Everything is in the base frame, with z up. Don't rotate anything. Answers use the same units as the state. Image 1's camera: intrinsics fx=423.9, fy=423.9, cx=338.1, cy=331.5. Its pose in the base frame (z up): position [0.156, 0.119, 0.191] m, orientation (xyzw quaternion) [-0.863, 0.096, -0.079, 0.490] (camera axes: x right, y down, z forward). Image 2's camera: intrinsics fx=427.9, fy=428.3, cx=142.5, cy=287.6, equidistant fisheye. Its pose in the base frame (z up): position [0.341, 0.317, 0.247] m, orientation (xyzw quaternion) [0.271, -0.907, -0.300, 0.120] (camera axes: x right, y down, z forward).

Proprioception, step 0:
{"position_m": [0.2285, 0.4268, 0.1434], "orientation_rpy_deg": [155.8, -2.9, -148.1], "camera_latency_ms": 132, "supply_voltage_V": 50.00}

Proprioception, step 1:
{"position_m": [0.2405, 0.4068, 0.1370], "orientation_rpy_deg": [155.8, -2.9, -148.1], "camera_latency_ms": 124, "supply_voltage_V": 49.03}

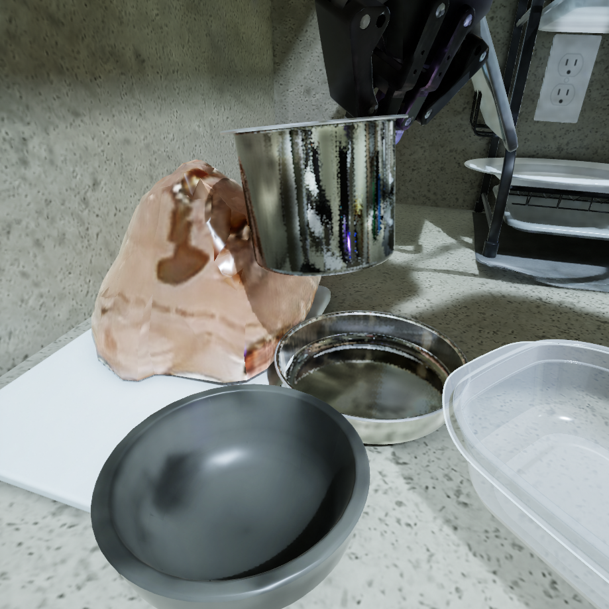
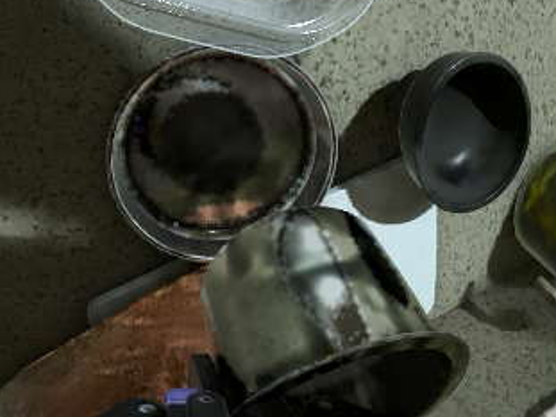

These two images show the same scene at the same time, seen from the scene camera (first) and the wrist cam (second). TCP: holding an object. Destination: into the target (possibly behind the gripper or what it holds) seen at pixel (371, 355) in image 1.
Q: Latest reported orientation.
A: [155.8, -2.9, -148.1]
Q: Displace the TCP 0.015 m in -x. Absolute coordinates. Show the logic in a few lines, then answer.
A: Now at [0.2405, 0.4068, 0.1370]
Move by [-0.0150, 0.0000, 0.0000]
x: 0.2405 - 0.0150 = 0.2255
y: 0.4068 + 0.0000 = 0.4068
z: 0.1370 + 0.0000 = 0.1370
Answer: [0.2255, 0.4068, 0.1370]
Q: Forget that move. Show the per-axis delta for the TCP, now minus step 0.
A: [0.0120, -0.0200, -0.0064]
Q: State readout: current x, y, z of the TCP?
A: [0.2405, 0.4068, 0.1370]
